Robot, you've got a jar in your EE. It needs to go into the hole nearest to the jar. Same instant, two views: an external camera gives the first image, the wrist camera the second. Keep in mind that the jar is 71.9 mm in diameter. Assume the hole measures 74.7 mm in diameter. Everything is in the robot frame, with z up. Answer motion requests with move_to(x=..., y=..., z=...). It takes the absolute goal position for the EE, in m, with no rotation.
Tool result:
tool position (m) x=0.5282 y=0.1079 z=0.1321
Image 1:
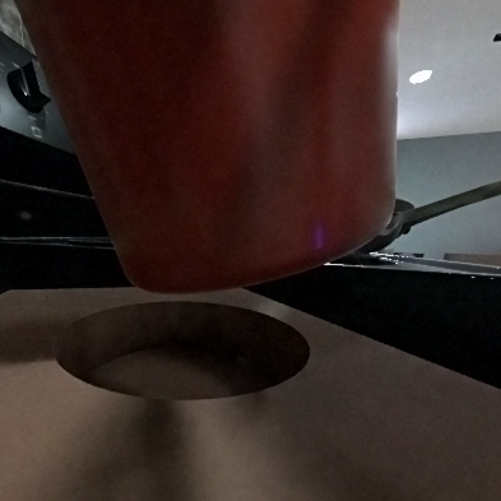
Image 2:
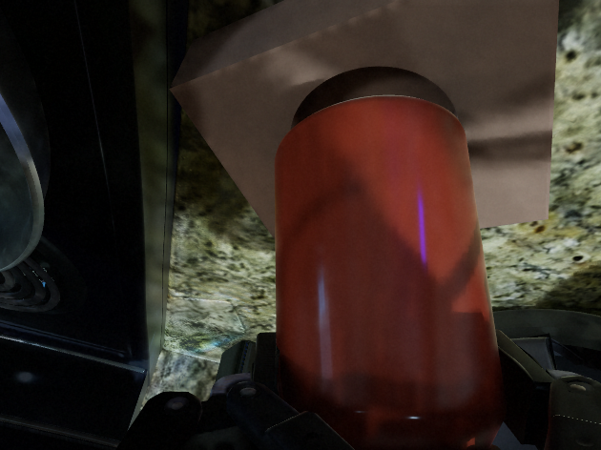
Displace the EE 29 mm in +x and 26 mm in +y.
move_to(x=0.5572, y=0.1339, z=0.1321)
